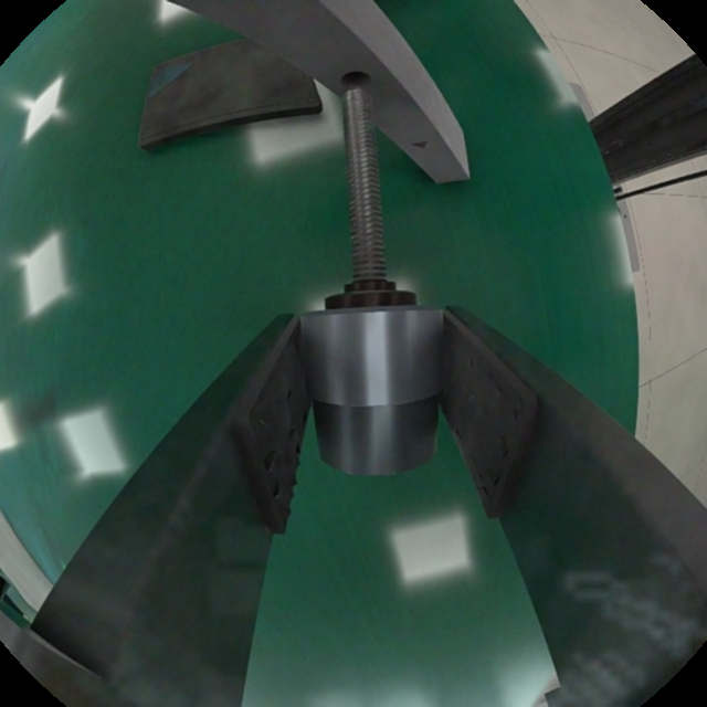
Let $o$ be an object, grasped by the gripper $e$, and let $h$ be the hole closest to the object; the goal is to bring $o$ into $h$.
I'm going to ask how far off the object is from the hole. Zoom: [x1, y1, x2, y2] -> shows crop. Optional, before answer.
[310, 40, 480, 210]
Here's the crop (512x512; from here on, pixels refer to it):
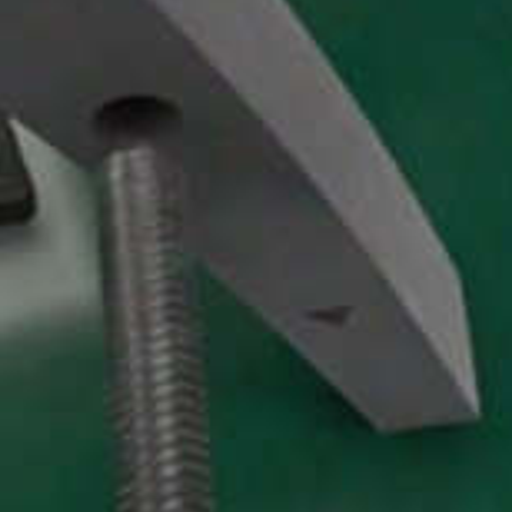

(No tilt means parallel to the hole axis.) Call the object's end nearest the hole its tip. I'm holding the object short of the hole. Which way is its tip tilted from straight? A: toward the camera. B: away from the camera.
B

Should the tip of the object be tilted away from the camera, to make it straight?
No

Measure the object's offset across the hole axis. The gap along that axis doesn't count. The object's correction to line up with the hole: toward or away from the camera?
Away

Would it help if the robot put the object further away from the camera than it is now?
Yes

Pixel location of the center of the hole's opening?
(137, 121)

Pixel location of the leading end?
(139, 175)

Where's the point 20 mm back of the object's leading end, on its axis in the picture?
(153, 352)

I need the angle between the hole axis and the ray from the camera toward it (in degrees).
50

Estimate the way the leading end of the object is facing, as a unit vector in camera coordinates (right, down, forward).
[-0.06, -0.99, -0.12]

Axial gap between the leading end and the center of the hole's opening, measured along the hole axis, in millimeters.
10 mm

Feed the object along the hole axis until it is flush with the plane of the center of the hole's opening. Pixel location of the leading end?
(133, 101)

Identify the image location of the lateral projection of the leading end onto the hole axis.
(142, 194)

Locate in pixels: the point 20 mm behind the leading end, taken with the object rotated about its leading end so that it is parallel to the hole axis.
(151, 359)
